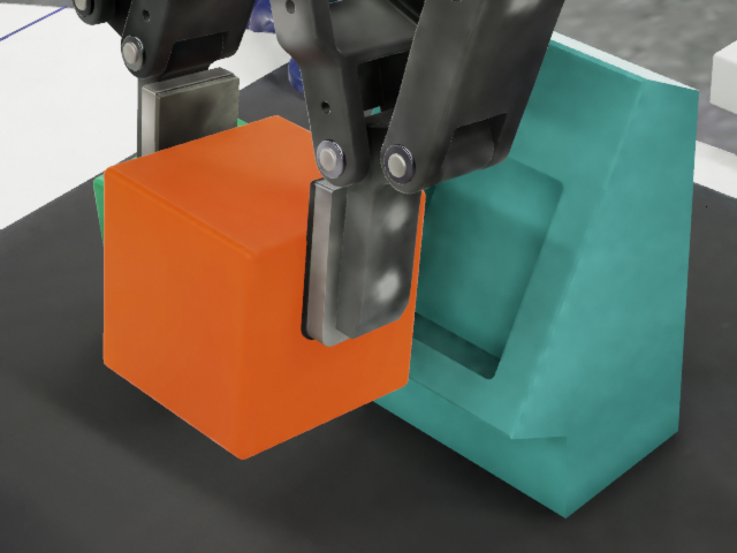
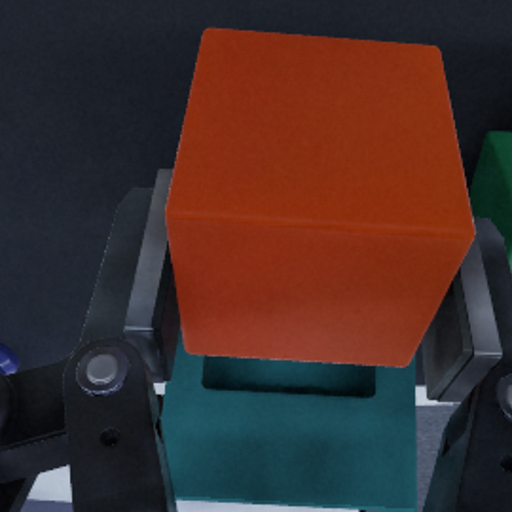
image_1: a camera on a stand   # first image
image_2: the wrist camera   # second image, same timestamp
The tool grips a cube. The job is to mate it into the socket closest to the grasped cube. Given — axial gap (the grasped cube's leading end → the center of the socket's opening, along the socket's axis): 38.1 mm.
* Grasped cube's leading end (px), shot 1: [343, 248]
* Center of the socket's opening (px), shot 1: [450, 243]
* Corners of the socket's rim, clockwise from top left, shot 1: [409, 110], [565, 183], [491, 382], [344, 298]
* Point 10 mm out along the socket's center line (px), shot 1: [424, 241]
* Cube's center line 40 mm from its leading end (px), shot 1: [206, 300]
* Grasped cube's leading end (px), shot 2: [300, 268]
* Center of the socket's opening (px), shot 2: [293, 305]
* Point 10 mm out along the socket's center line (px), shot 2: [294, 299]
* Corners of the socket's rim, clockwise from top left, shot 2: [217, 219], [377, 229], [375, 398], [200, 388]
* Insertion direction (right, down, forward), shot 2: [-0.03, 0.31, 0.95]
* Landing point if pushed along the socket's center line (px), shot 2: [294, 295]
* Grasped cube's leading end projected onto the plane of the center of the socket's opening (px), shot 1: [445, 255]
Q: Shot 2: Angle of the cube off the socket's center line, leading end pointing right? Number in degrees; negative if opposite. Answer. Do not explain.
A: -2.3
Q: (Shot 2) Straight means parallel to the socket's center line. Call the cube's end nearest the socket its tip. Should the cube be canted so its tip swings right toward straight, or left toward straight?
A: Right
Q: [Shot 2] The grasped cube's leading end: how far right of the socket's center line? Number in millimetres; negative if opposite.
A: 0.4
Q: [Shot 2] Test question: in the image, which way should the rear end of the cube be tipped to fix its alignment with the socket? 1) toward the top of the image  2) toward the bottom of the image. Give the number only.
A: 2
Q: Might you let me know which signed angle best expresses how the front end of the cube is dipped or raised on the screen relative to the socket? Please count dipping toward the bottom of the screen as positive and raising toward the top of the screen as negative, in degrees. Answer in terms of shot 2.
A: +20.8°
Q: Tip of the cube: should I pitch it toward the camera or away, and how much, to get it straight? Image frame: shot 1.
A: Away, 8.3°
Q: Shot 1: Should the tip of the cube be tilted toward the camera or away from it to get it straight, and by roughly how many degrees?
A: Away from the camera, 8.3°
